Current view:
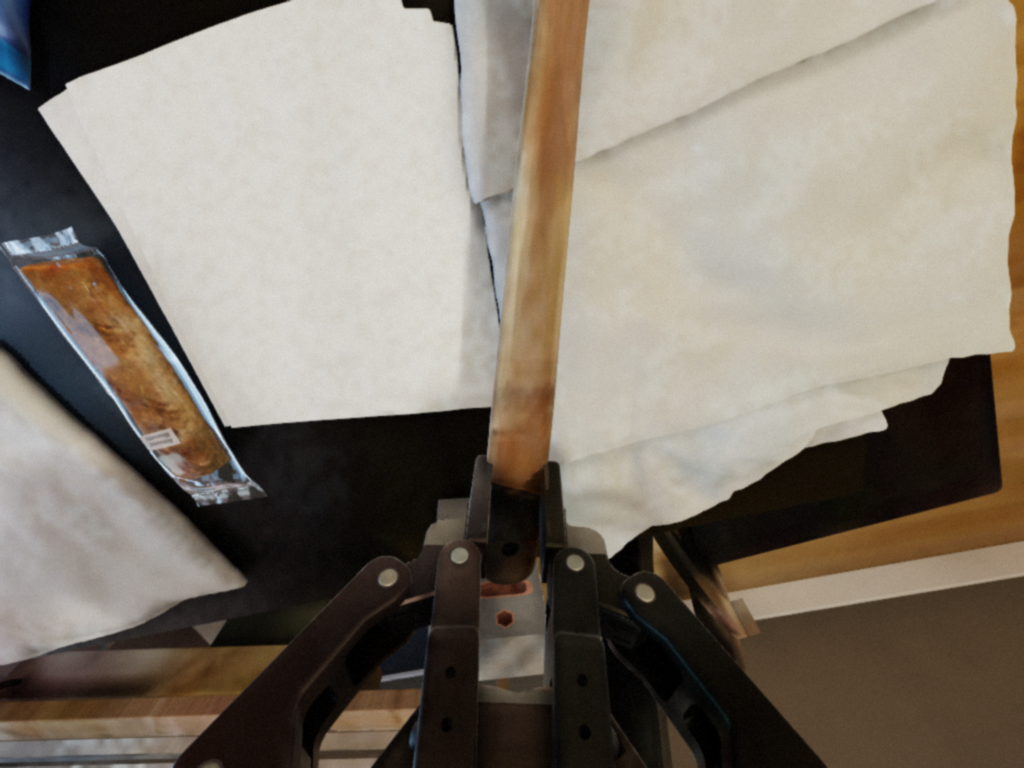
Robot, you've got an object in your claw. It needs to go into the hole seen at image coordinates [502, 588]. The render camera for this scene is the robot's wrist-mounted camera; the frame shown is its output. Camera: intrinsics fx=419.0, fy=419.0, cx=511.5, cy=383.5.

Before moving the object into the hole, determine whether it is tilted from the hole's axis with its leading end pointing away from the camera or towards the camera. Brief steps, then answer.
Leading end at x=506, y=578
50 mm back along its center line: x=514, y=484
If it were straight, that would be at x=507, y=487
The difference has a component of 3.2 px away from the camera
At about 1.75 px/mm, that's 3.2 / 1.75 = 1.8 mm
Its rear end leans asin(1.8 / 50) = 2° that way, so its leading end points towards the camera
Final answer: Towards
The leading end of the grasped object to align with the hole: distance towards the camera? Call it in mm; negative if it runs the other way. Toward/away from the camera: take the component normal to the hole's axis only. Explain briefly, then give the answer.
Leading end at x=506, y=578, hole at x=502, y=588
Gap along the axis ≈ 24.2 mm
Pushed straight in, it lands at x=506, y=614
Its miss has a component of 26.2 px towards the camera
Scale that way ≈ 1.93 px/mm
Offset = 26.2 / 1.93 = 13.6 mm
Final answer: -13.6
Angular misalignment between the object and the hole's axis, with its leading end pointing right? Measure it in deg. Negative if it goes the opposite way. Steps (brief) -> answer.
Leading end at x=506, y=578
50 mm back along its center line: x=514, y=484
If it were straight, that would be at x=507, y=487
The difference has a component of 7.1 px right
At about 2.63 px/mm, that's 7.1 / 2.63 = 2.7 mm
Its rear end leans asin(2.7 / 50) = 3° that way, so its leading end points left
Final answer: -3
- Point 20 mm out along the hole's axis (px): x=502, y=559
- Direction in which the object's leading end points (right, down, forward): [-0.07, 0.91, 0.41]
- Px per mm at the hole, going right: 2.1
